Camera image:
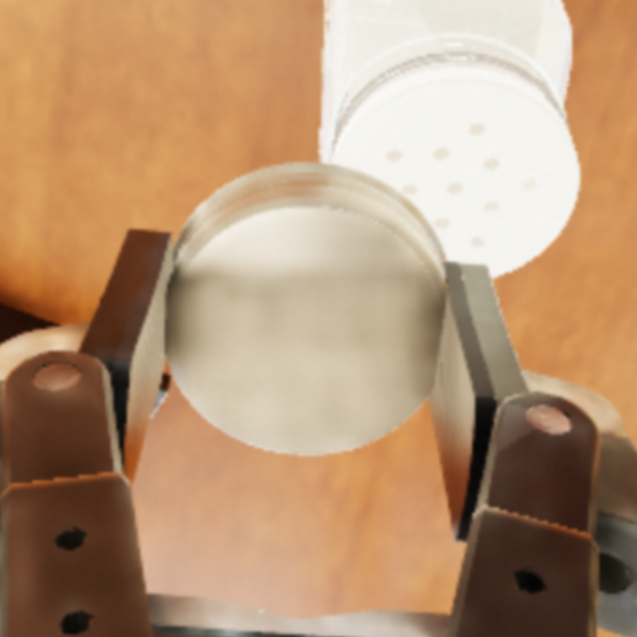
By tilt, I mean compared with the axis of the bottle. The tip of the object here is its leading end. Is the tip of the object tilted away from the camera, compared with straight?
Yes
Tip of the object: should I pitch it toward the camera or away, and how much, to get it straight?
Toward, 12°
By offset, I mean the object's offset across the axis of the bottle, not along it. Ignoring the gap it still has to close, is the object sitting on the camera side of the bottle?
No
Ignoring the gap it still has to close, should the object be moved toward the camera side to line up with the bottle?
Yes
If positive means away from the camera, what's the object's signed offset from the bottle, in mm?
+10.8 mm
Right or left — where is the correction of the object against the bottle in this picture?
Right
